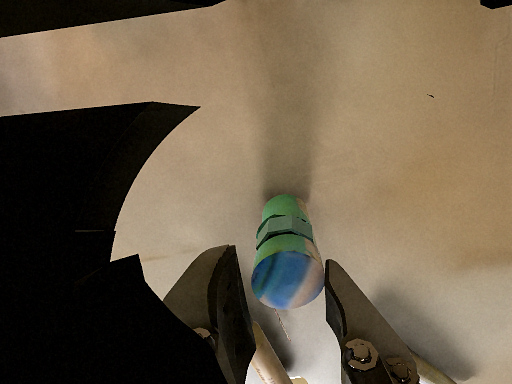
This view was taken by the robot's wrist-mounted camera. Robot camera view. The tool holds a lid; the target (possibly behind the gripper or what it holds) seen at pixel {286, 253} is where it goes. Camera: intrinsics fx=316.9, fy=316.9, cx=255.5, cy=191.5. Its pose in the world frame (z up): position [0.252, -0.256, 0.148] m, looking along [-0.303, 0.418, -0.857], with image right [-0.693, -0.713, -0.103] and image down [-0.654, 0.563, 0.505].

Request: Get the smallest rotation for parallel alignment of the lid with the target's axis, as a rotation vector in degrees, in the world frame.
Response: [-4, -4, 0]
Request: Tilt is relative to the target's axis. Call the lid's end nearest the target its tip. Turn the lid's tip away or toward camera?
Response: toward
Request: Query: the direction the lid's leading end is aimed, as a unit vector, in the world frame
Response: [-0.07, 0.06, -1.00]
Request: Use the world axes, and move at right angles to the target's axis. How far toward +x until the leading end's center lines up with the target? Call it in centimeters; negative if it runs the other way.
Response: +0.35
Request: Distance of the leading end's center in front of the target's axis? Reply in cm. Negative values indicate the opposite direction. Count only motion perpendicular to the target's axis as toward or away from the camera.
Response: -0.45
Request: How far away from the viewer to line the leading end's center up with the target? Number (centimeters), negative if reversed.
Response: -0.45
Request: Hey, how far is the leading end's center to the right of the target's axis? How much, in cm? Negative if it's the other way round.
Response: +0.03
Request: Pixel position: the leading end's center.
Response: x=286, y=263
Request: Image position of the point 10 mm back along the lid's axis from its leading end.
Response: x=286, y=278
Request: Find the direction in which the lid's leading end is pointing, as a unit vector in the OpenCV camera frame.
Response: [0.11, -0.42, 0.90]
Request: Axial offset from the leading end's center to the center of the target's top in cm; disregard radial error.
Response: 0.17 cm
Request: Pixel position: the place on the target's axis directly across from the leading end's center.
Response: x=286, y=256
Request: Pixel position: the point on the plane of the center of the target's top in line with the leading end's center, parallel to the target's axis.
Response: x=286, y=260
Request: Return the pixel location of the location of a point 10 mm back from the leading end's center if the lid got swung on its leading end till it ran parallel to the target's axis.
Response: x=286, y=279
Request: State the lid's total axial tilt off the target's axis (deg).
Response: 6
